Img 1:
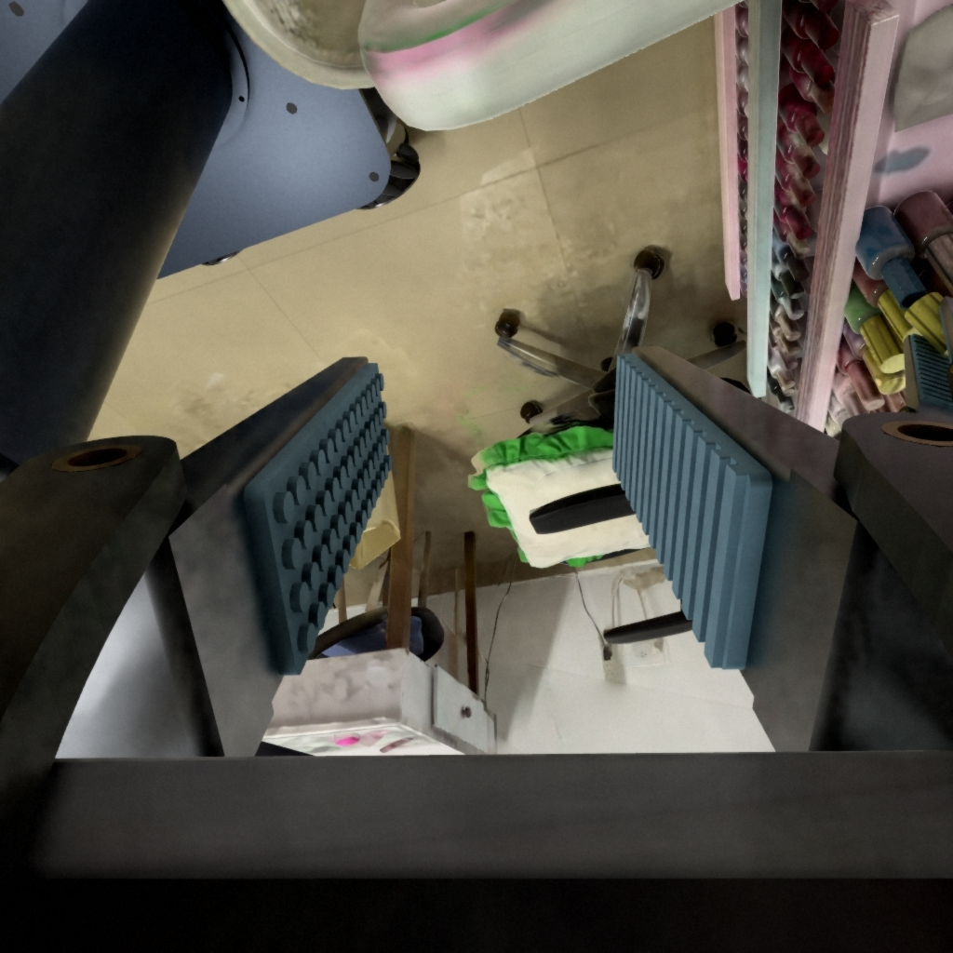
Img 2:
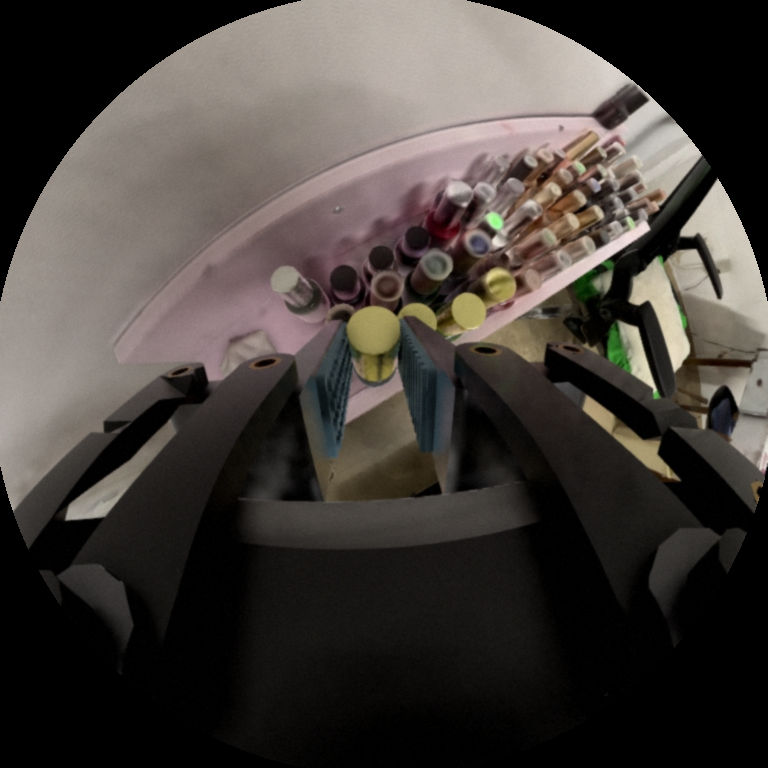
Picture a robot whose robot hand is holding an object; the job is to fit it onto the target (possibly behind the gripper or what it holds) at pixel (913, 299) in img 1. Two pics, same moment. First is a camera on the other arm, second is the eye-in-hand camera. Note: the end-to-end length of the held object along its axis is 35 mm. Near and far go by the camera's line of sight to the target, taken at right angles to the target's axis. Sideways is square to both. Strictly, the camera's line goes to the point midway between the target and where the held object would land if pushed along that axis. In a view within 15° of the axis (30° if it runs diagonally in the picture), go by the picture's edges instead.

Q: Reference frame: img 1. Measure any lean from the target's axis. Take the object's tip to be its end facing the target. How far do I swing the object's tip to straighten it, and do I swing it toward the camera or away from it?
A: 16°, away from the camera
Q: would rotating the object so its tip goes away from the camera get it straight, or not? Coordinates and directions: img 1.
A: yes
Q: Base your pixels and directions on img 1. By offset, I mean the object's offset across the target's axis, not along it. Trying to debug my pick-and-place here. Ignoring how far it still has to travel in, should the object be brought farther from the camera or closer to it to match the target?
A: Closer
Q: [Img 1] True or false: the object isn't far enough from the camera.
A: False
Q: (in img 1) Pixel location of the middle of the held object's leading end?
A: (921, 305)
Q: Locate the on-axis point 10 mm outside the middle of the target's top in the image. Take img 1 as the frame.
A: (920, 310)
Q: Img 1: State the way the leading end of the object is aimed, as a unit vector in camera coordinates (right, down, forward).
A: [-0.34, -0.81, 0.48]
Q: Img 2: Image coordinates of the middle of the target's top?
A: (375, 366)
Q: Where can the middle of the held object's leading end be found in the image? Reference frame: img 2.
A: (374, 360)
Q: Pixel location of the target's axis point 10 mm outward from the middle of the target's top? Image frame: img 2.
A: (376, 366)
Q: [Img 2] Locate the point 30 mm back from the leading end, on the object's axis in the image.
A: (374, 334)
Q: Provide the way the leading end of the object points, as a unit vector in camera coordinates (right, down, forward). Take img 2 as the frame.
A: [-0.02, 0.25, 0.97]
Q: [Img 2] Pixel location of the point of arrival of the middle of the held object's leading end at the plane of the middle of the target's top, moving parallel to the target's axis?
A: (374, 360)
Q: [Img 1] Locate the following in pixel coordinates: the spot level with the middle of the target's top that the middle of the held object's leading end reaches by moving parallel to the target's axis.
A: (917, 299)
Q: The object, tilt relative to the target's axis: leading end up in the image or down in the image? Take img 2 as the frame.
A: down
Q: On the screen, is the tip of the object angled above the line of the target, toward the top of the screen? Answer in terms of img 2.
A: No
